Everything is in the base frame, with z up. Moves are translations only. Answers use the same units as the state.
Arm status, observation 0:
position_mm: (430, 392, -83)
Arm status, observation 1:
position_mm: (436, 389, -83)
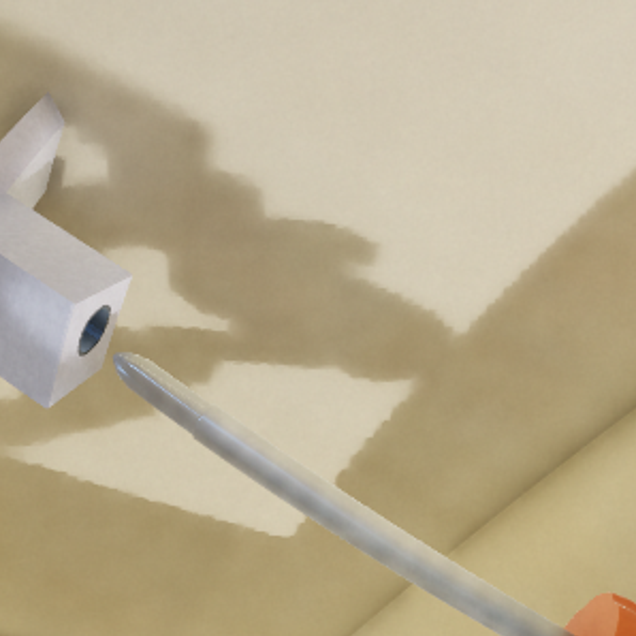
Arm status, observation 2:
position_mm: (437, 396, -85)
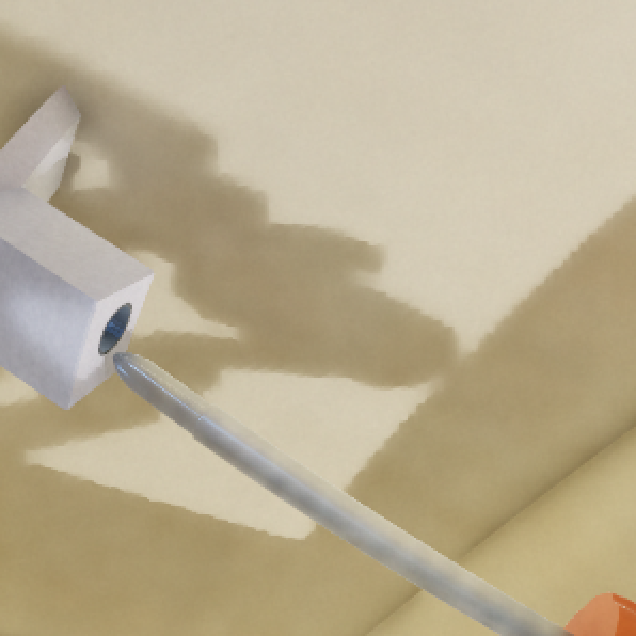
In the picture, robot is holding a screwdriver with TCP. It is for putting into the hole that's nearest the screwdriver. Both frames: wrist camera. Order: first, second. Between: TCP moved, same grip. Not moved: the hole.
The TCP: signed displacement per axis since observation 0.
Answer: (7, 4, -2)

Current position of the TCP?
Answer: (437, 396, -85)
